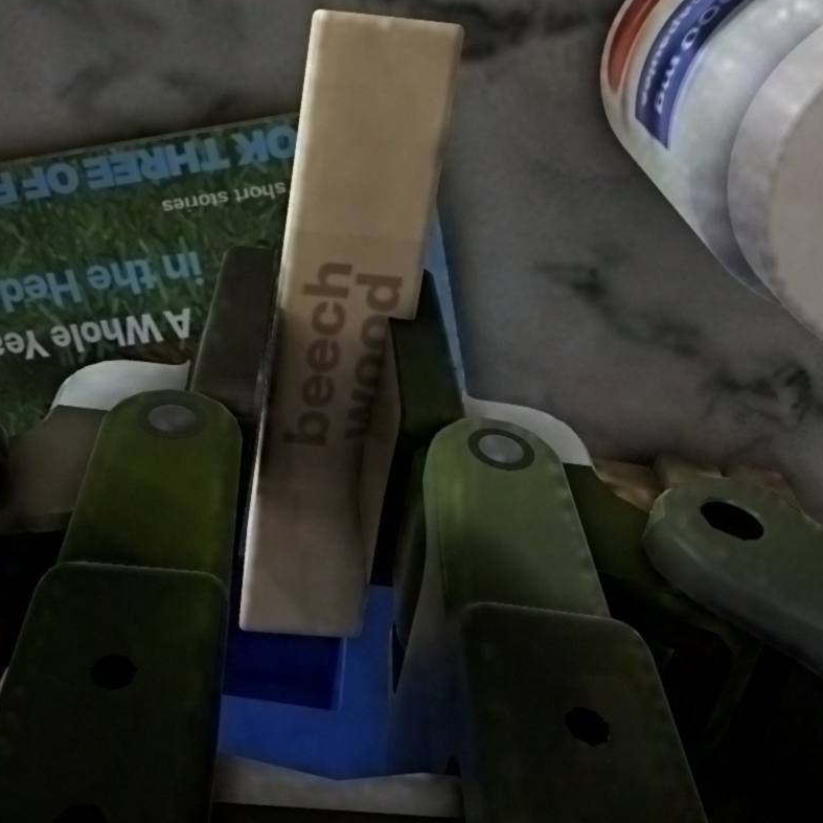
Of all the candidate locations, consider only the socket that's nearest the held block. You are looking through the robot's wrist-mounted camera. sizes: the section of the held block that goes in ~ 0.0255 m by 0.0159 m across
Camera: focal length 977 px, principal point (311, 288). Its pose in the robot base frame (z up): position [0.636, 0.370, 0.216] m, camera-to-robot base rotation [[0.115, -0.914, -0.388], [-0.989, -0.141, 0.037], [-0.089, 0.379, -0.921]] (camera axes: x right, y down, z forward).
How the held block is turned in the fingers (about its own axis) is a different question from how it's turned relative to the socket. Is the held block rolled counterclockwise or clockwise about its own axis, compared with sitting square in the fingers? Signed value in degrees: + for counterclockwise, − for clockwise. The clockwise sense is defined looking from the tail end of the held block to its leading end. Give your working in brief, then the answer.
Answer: Across its leading end, its midline runs from (243, 576) to (355, 584)
Square in the fingers, that would run from (243, 575) to (355, 585)
So it's rolled about 1° counterclockwise
Answer: 1

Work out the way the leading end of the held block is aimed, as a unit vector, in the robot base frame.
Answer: [-0.99, -0.02, 0.12]

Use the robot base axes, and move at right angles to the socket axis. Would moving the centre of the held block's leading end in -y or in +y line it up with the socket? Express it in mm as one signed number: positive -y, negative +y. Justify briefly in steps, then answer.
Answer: Move right ≈ -1.6 mm, along [0.00, -1.00, -0.02]
Move away from the camera ≈ 5.8 mm, along [0.00, 0.02, -1.00]
y: -1.6 × -1.0 + 5.8 × 0.02 = 1.7 mm
Answer: -1.7

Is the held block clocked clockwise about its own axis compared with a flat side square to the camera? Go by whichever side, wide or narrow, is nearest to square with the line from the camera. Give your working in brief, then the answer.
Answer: Across its leading end, its midline runs from (243, 576) to (355, 584)
Square to the camera, that would run from (243, 573) to (355, 587)
So it's rolled about 4° counterclockwise
Answer: no

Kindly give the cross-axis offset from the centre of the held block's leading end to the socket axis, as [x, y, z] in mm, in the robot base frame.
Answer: [0.0, 1.7, -5.8]

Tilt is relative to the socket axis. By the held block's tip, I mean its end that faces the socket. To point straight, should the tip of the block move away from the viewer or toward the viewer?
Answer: away

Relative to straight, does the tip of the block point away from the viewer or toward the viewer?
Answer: toward

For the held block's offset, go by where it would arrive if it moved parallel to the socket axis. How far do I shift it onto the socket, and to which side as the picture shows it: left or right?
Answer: 1.6 mm to the left

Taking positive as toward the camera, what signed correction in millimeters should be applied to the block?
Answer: -5.8 mm

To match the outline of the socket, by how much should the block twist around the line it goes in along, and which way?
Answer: Clockwise, 5°.

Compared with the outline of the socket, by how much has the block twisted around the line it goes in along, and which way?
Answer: Anticlockwise, 5°.
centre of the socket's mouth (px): (281, 625)
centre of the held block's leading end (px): (299, 580)
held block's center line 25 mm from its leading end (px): (318, 410)
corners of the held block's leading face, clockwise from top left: (247, 528), (349, 536), (361, 642), (238, 633)
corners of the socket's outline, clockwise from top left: (232, 553), (351, 571), (341, 712), (198, 690)
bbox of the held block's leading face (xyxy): [238, 528, 361, 642]
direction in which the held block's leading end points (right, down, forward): [-0.10, 0.96, 0.27]
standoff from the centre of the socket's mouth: 13.4 mm
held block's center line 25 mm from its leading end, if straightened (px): (321, 421)
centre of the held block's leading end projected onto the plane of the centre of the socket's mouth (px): (288, 656)
